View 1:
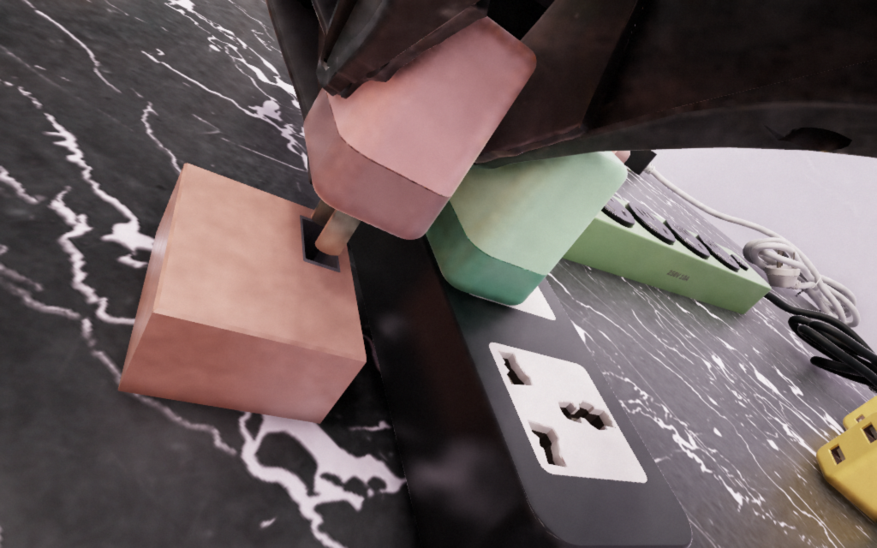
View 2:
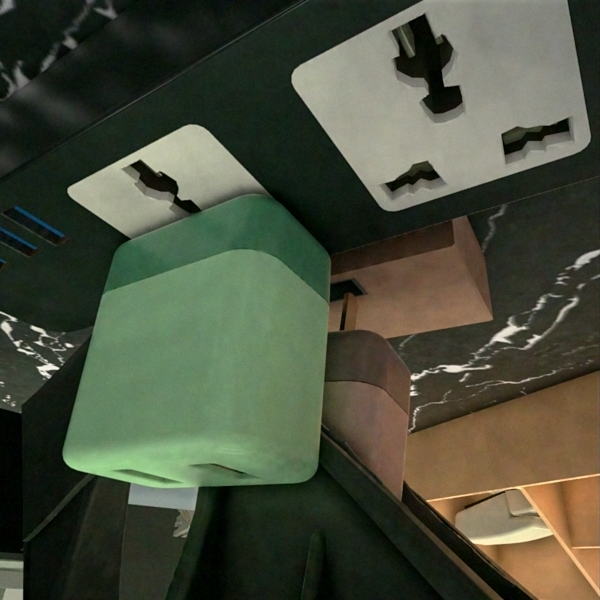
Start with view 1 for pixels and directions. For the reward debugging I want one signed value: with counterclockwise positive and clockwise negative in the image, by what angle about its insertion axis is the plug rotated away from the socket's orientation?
-2°
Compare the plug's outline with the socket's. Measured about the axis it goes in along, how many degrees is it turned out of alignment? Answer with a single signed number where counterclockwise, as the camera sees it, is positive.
-2 degrees
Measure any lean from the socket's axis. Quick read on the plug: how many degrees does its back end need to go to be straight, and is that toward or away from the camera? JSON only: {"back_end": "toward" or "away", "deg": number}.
{"back_end": "toward", "deg": 6}
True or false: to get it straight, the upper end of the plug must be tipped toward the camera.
True
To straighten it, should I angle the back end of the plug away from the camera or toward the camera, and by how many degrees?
Toward the camera, 6 degrees
